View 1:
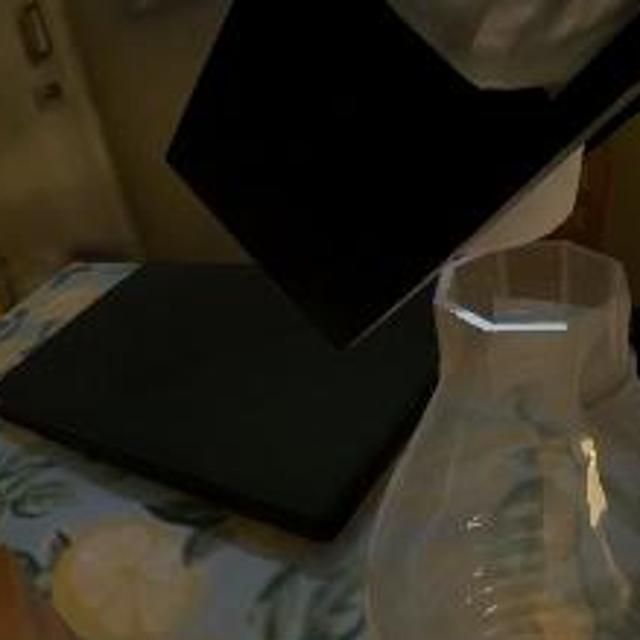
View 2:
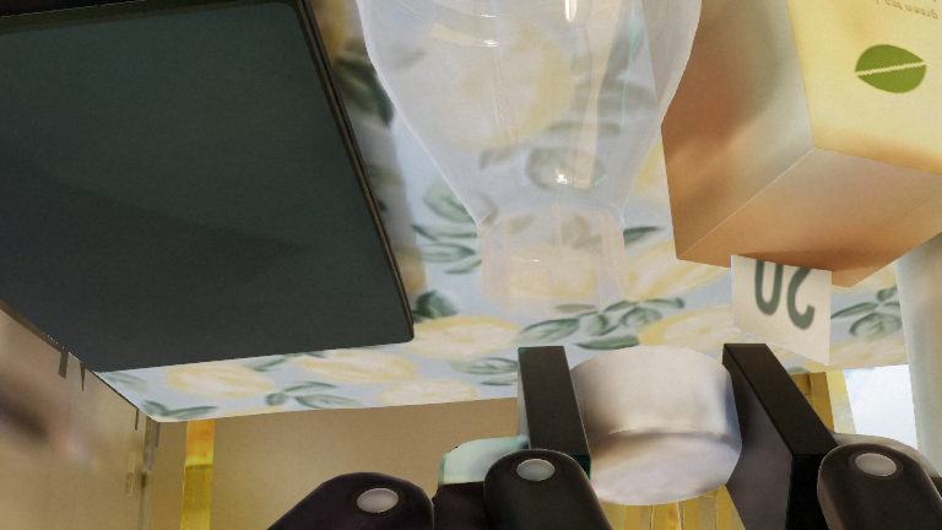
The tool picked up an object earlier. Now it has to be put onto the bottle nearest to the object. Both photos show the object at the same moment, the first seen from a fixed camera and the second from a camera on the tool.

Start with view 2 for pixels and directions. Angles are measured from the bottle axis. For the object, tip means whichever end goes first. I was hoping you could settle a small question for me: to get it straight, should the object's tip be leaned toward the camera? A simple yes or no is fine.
Yes

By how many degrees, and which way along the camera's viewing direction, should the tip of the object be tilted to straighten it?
10° toward the camera

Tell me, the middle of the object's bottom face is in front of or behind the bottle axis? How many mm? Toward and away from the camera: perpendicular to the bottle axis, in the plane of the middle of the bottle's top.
Behind, 6.8 mm

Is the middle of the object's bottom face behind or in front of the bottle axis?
Behind
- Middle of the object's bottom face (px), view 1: (419, 189)
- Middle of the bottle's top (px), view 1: (532, 280)
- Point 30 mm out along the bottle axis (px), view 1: (513, 12)
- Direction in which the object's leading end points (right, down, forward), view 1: [-0.04, 0.70, 0.71]
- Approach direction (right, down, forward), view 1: [0.13, 0.74, 0.66]
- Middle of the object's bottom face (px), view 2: (641, 388)
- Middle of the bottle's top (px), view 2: (556, 291)
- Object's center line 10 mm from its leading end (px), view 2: (648, 446)
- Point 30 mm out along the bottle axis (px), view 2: (572, 478)
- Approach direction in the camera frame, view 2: [-0.05, -0.90, 0.43]
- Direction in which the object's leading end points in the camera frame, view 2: [-0.01, -0.81, 0.58]
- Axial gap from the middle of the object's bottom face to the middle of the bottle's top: 15.1 mm
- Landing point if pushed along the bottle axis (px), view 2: (631, 300)
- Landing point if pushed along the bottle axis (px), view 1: (438, 326)

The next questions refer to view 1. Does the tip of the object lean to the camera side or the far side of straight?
It leans to the far side, by 3°.

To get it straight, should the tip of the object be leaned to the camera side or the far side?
Lean it 3° to the camera side.
